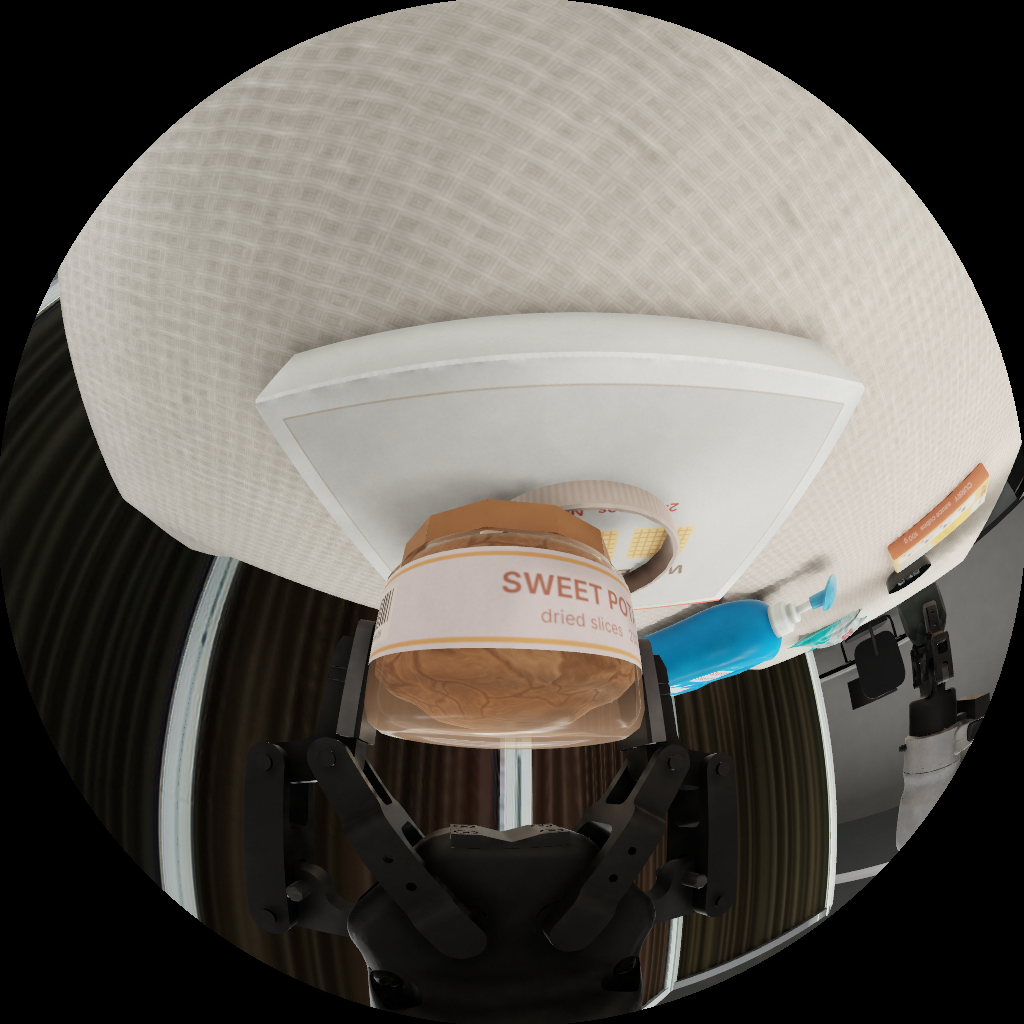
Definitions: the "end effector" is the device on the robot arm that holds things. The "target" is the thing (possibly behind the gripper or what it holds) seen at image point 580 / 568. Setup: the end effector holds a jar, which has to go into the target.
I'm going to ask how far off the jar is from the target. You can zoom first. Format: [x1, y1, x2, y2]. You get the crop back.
[210, 300, 840, 930]
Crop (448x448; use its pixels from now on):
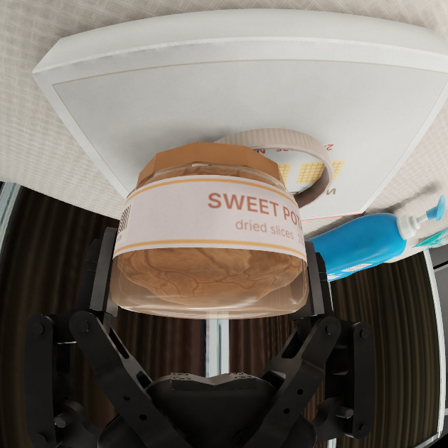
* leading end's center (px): (211, 190)
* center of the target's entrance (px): (263, 191)
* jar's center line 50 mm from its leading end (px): (209, 287)
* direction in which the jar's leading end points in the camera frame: [0.01, -0.76, 0.65]
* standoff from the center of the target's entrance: 4.9 mm
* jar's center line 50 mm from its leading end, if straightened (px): (209, 288)
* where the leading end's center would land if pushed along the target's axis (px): (211, 182)
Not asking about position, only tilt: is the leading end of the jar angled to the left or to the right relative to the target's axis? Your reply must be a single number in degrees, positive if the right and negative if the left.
0
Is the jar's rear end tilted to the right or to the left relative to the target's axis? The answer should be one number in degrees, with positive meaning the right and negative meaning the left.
0
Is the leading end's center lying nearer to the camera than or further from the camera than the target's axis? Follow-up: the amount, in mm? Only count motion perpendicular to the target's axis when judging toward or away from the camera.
nearer, 12.4 mm
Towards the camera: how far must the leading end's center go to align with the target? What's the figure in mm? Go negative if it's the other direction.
-12.4
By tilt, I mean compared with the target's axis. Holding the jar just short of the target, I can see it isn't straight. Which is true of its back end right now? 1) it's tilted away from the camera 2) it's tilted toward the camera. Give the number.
2
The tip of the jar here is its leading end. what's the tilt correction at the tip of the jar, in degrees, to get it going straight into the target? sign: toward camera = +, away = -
+2°
